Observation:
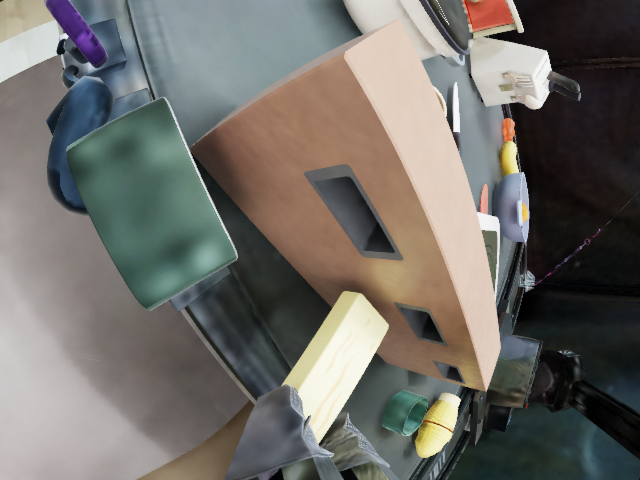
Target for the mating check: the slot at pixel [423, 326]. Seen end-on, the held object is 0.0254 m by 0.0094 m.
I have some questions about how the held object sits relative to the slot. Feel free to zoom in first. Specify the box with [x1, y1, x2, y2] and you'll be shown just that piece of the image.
[260, 210, 500, 450]
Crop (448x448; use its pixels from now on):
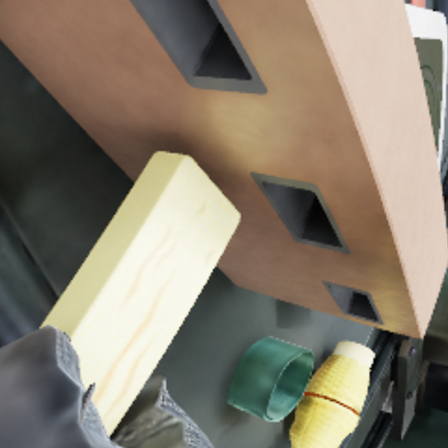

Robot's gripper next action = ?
Roll the held object 6° clockwise, as seen from its tail end. Shift the held object 24.6 mm to the right and 8.2 mm away from the viewer. Then slide it straight in.

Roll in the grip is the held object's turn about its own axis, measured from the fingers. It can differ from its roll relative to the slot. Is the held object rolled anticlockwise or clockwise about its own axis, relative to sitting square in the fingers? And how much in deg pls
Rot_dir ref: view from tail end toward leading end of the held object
8° anticlockwise

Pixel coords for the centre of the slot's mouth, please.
(304, 217)

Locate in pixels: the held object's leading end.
(201, 183)

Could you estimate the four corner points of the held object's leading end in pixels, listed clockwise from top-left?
(156, 147), (188, 152), (243, 215), (213, 208)

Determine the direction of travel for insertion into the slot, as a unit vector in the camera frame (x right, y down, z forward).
[0.50, -0.75, 0.44]

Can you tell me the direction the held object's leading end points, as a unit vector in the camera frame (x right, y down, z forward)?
[0.53, -0.73, 0.43]

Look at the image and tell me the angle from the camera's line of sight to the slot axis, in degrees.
69

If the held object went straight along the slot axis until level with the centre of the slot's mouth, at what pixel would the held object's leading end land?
(213, 161)

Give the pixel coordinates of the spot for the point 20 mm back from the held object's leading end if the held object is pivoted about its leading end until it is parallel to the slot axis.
(158, 262)
